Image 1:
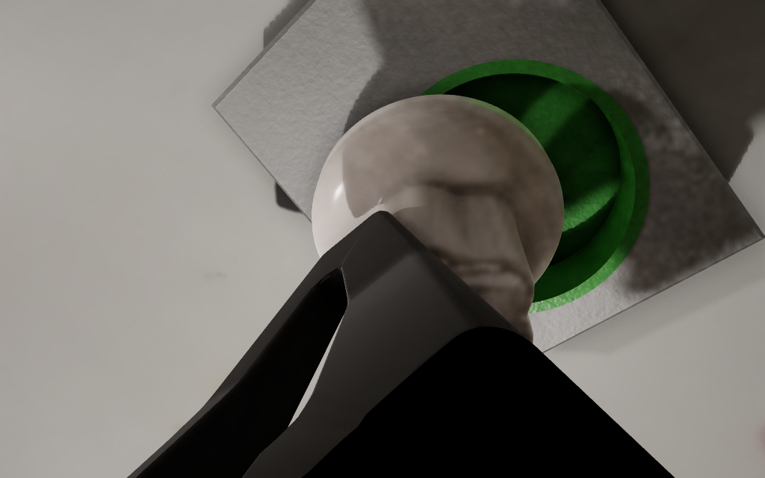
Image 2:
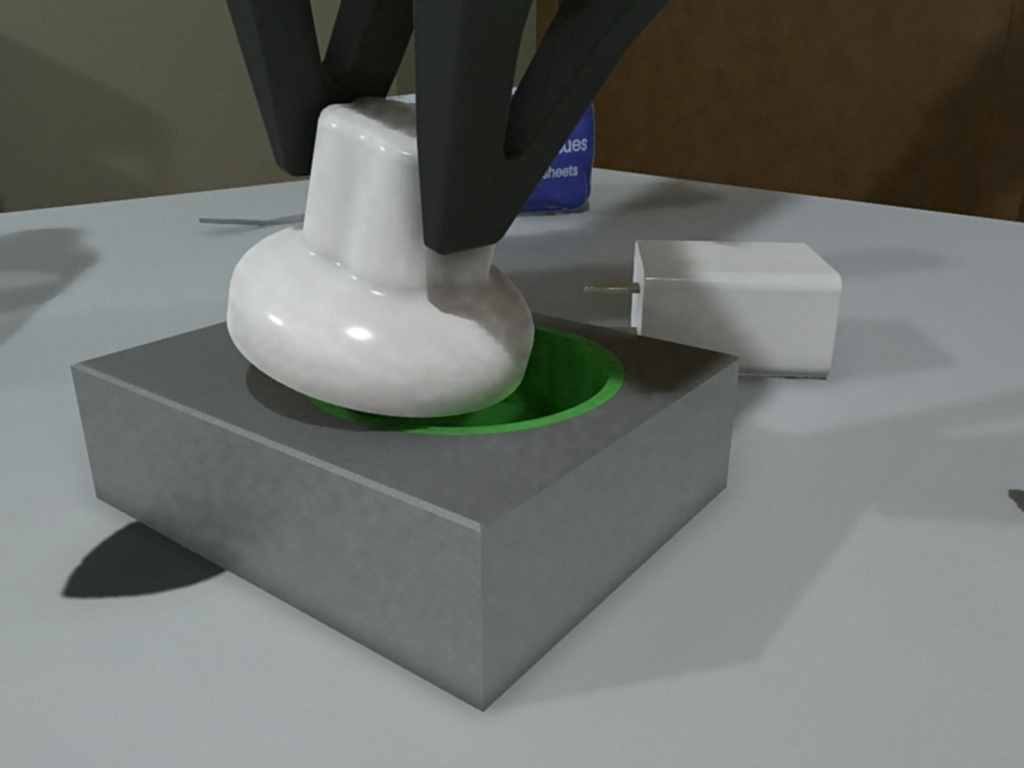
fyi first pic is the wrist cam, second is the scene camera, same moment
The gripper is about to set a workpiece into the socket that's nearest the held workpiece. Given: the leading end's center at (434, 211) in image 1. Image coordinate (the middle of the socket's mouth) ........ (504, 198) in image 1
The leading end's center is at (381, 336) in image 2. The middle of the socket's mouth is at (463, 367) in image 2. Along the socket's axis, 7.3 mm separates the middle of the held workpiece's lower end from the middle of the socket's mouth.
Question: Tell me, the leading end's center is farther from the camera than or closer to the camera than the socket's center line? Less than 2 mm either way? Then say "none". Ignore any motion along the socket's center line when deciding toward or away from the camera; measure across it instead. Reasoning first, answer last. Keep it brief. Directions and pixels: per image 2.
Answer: Image 2: leading end at (381, 336), socket at (463, 367)
Image 1: leading end at (434, 211), socket at (504, 198)
Let g be the gap along the axis, d the offset away from image 2's camera, and s the offset to the right in image 2
s ≈ -13.9 mm
In image 2 it looks 5.5 mm out along the axis: 0.94 g + 0.35 d + 0.02 s = 5.5
In image 1 it looks 3.8 mm out along the axis: 0.29 g - 0.95 d + 0.1 s = 3.8
Solving: g = 7.3 mm, d = -3.2 mm
Answer: closer

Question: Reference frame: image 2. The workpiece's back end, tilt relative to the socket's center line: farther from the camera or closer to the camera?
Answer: closer
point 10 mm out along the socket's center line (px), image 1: (503, 212)
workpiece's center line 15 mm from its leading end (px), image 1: (438, 250)
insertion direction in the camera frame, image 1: [0.24, -0.36, 0.90]
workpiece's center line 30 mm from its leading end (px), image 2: (414, 165)
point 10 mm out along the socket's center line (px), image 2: (462, 313)
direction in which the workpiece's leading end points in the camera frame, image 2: [-0.24, 0.84, 0.48]
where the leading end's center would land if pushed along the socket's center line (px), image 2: (383, 376)
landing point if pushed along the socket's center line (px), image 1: (439, 201)
